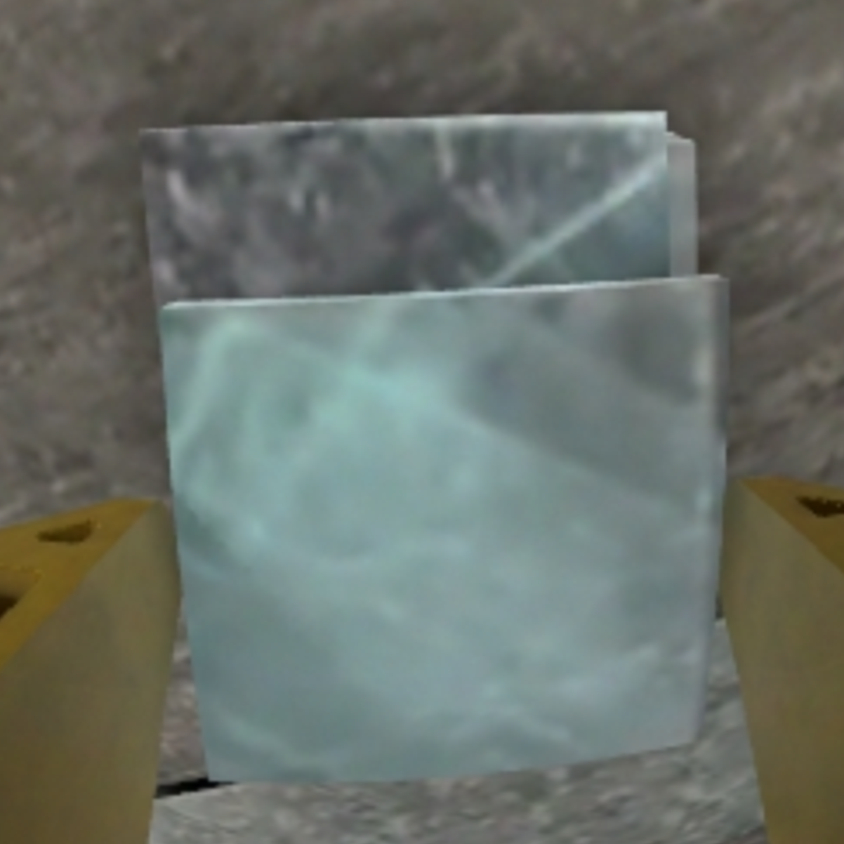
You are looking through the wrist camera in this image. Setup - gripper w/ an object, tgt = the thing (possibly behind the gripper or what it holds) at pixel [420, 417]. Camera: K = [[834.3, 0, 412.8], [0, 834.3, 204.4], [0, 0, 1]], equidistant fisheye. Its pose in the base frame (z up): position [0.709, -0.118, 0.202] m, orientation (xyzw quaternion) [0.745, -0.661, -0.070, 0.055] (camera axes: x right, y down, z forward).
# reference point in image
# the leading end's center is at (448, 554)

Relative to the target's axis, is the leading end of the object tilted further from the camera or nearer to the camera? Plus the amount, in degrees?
9.8° further
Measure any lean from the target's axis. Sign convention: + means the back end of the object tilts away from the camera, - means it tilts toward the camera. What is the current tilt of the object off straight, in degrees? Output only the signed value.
-9.8
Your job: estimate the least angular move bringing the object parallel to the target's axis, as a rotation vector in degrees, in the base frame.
[0, -10, 0]
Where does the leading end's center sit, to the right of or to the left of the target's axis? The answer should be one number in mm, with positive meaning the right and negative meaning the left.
+4
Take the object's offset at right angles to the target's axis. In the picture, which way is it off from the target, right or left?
right
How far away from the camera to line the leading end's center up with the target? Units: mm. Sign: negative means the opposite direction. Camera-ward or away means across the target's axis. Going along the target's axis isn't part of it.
-15
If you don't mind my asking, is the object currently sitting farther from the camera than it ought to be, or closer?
farther
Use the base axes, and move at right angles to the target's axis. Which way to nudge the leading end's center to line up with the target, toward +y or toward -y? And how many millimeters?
6 mm +y
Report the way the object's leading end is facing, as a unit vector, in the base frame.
[-0.17, -0.01, -0.99]
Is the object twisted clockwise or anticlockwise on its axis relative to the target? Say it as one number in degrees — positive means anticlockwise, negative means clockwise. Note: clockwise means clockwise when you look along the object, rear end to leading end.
-0.1
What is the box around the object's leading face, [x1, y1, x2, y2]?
[166, 275, 713, 753]
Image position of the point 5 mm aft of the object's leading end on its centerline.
(449, 571)
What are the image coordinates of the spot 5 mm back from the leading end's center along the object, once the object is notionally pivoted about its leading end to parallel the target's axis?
(449, 577)
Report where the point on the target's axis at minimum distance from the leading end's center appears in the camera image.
(418, 447)
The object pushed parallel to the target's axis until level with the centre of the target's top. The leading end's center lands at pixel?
(448, 519)
